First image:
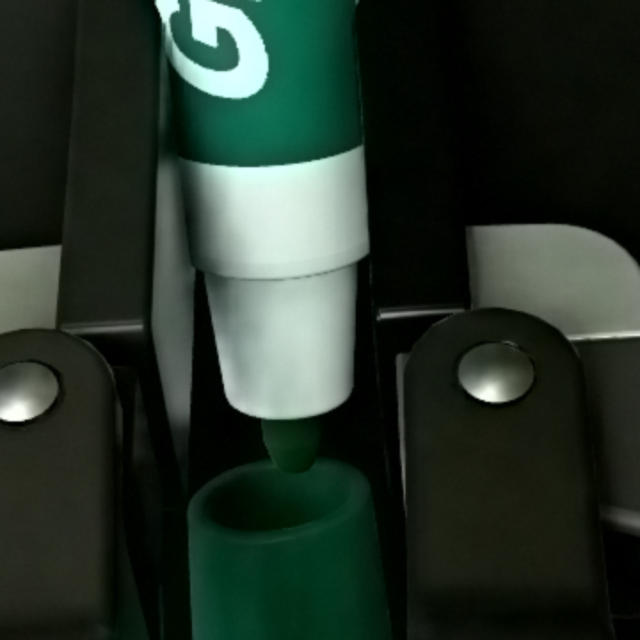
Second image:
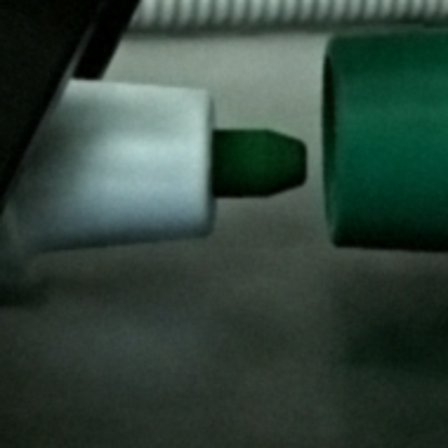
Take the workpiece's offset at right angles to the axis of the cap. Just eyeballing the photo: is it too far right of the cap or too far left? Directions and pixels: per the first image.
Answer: It's too far right.

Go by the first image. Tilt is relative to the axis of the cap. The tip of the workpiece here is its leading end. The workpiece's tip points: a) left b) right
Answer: a

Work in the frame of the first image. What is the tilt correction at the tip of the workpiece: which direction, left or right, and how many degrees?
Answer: Right, 4°

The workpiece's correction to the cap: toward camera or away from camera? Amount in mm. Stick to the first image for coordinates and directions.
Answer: Toward camera, 1.6 mm.

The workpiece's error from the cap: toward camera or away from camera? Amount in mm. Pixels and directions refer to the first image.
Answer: Away from camera, 1.6 mm.
